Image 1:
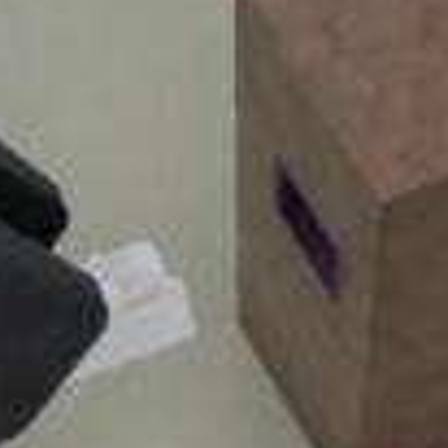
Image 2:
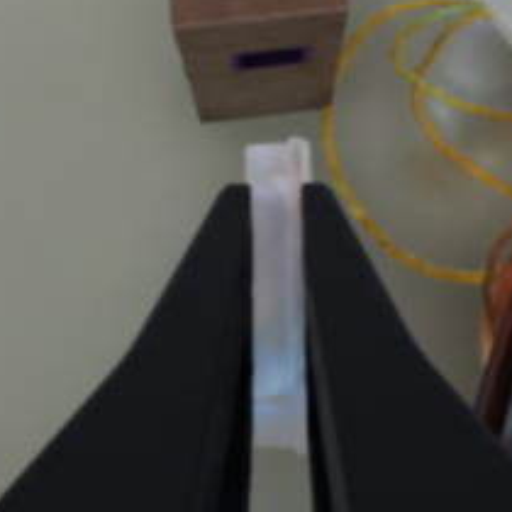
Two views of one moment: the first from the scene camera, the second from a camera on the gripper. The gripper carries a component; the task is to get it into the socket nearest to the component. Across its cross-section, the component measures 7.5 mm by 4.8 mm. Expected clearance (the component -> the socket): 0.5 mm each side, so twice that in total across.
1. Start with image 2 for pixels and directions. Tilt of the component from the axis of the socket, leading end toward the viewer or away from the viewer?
Toward

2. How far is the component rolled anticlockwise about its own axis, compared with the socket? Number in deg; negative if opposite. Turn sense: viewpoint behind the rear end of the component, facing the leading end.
18

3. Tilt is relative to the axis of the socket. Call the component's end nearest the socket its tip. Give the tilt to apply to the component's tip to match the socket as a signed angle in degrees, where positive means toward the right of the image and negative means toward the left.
-5°

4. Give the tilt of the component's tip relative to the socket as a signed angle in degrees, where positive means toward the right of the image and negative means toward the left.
+5°

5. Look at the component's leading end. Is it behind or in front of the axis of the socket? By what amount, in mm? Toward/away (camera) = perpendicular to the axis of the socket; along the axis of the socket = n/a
0 mm
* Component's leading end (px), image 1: (175, 281)
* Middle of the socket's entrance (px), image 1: (307, 230)
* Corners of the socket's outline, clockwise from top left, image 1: (280, 163), (336, 250), (333, 296), (279, 212)
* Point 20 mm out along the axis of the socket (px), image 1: (59, 336)
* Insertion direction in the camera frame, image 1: [0.90, -0.39, 0.21]
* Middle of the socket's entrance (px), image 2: (271, 58)
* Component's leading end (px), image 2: (276, 140)
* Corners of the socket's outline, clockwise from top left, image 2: (238, 55), (303, 47), (302, 62), (240, 69)
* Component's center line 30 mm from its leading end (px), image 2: (281, 430)
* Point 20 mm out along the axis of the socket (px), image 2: (289, 221)
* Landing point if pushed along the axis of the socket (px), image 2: (268, 59)
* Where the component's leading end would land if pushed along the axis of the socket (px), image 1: (304, 227)

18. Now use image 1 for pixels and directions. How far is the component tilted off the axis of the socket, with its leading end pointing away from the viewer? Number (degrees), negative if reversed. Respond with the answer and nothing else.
-6
